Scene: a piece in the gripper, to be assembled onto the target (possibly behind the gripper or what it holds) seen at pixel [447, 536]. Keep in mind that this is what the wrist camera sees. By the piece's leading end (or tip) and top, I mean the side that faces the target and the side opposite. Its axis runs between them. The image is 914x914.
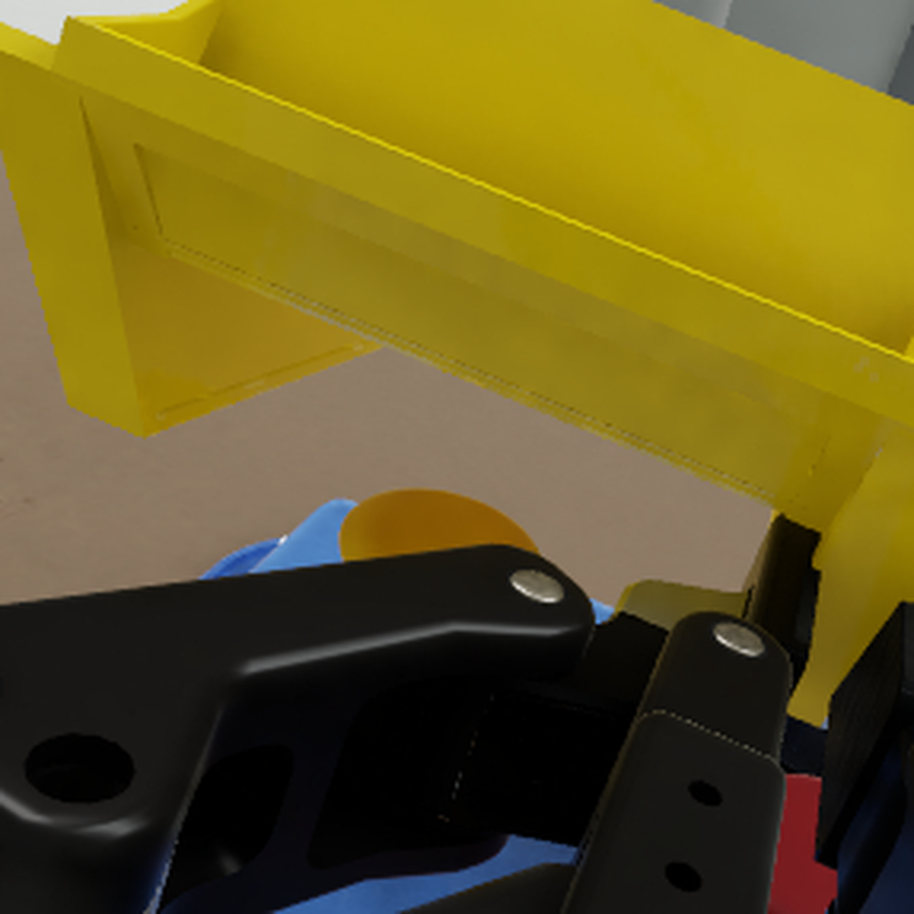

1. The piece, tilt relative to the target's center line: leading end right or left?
left
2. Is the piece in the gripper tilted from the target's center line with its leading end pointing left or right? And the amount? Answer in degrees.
left, 4°
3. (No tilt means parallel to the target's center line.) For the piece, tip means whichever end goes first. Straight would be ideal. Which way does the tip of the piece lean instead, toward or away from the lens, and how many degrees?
Toward the lens, 12°
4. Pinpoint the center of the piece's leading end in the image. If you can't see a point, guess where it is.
[549, 454]
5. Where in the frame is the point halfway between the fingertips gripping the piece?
[829, 608]
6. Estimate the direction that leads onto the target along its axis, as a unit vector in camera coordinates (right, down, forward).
[-0.31, 0.86, 0.41]
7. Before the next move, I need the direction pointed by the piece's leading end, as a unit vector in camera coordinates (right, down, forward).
[-0.37, 0.91, 0.21]
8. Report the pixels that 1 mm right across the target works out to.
5.2
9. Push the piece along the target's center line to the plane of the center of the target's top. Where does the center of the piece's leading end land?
[517, 557]
